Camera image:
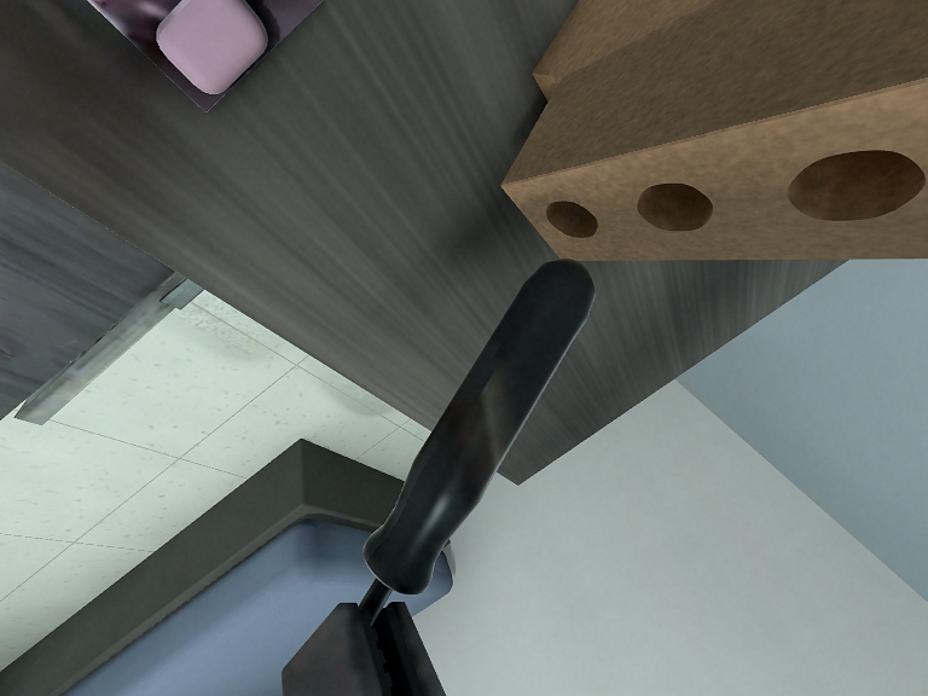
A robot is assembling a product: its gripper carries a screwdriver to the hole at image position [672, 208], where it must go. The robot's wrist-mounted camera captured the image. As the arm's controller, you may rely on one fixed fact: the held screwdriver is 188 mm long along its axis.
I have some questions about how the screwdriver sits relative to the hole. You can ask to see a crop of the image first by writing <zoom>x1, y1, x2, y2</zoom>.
<zoom>340, 20, 870, 550</zoom>
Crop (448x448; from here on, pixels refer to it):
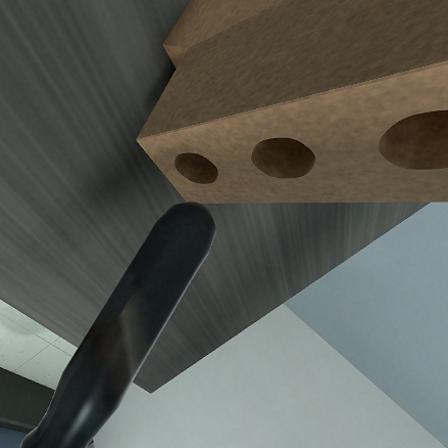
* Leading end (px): (199, 208)
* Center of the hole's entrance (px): (281, 159)
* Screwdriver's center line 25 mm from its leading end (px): (159, 275)
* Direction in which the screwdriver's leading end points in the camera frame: [0.53, -0.84, 0.11]
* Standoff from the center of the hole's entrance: 32 mm
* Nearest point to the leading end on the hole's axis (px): (244, 238)
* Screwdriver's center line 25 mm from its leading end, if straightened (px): (164, 277)
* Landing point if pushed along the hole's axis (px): (240, 127)

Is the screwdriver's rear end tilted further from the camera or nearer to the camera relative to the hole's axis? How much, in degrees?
1.0° further

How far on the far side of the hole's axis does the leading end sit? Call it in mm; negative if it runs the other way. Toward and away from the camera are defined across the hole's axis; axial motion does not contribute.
-8

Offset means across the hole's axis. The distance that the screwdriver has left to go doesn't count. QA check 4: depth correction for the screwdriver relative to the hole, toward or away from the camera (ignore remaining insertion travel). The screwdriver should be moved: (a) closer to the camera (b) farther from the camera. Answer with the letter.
b

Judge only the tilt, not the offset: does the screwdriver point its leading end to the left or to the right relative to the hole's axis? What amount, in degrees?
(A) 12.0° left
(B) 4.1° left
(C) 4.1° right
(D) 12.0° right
C

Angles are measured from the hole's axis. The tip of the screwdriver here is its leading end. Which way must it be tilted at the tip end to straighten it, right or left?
left
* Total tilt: 4.2°
